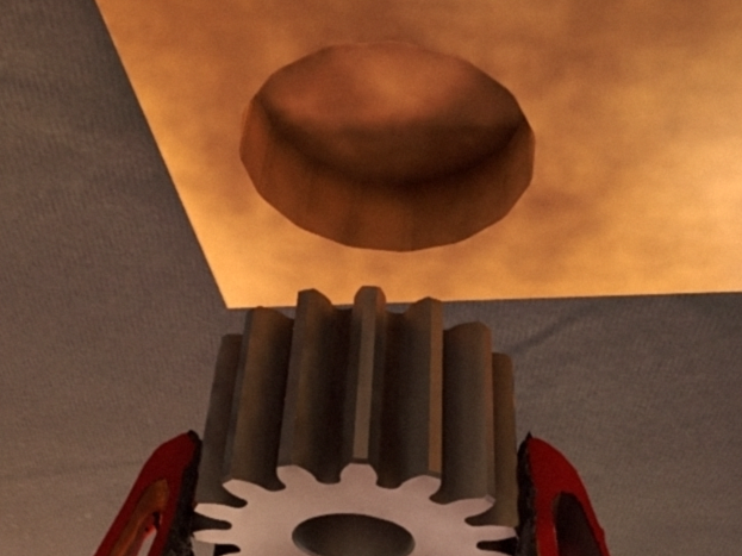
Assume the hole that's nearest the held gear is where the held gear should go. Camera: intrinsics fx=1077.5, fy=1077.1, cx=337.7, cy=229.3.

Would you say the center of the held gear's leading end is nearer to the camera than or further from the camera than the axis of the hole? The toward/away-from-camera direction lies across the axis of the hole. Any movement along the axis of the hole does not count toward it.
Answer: Further
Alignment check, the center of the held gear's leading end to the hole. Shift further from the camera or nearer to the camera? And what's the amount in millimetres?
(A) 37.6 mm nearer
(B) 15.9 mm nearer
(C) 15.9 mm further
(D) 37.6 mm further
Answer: B
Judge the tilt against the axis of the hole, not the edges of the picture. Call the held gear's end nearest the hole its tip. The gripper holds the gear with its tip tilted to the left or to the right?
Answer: The tip is tilted to the left.
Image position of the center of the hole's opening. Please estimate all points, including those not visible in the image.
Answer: x=385, y=157
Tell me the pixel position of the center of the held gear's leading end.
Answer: x=364, y=373
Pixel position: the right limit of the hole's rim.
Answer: x=534, y=171
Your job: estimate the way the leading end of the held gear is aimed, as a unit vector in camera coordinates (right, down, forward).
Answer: [0.07, -0.76, 0.64]
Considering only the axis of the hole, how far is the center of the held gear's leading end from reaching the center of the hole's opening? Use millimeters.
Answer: 27.9 mm
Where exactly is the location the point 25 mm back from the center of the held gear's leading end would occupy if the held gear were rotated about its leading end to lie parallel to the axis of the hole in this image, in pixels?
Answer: x=348, y=537
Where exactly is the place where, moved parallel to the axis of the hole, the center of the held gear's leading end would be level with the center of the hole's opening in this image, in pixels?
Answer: x=378, y=226
